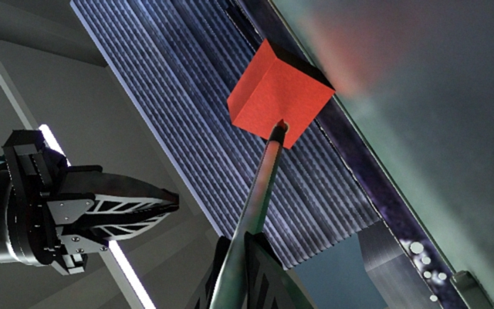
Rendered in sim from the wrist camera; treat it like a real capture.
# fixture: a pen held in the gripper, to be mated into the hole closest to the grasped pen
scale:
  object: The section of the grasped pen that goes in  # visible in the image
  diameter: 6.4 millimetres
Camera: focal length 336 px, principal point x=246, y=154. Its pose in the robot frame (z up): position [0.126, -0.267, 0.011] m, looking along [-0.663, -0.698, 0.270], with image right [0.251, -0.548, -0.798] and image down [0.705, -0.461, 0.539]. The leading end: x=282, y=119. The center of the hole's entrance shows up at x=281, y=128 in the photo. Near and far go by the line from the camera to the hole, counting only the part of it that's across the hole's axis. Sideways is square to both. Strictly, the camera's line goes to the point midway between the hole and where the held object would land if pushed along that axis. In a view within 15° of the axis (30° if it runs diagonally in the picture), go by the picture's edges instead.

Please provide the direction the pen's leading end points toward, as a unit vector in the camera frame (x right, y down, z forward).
[0.19, -0.43, 0.88]
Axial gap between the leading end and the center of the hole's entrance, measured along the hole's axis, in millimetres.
1.1 mm
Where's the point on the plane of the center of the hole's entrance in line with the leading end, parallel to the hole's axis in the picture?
x=282, y=118
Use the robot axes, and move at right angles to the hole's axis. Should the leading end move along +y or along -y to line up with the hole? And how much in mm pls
7.3 mm -y
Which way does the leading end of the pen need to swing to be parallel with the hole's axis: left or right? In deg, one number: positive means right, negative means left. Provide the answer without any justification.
-13.1
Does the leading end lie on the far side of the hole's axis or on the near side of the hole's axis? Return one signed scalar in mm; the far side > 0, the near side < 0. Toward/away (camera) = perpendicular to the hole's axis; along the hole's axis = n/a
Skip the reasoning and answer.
-8.5
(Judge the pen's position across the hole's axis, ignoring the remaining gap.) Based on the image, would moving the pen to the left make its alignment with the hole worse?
No
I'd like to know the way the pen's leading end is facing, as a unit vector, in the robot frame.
[-0.84, -0.53, -0.15]
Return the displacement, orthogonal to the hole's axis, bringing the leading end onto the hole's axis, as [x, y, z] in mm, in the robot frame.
[1.3, -7.3, 5.7]
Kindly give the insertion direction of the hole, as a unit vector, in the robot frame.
[-0.98, -0.18, 0.00]
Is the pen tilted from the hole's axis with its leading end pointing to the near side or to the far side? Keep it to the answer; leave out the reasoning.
far side
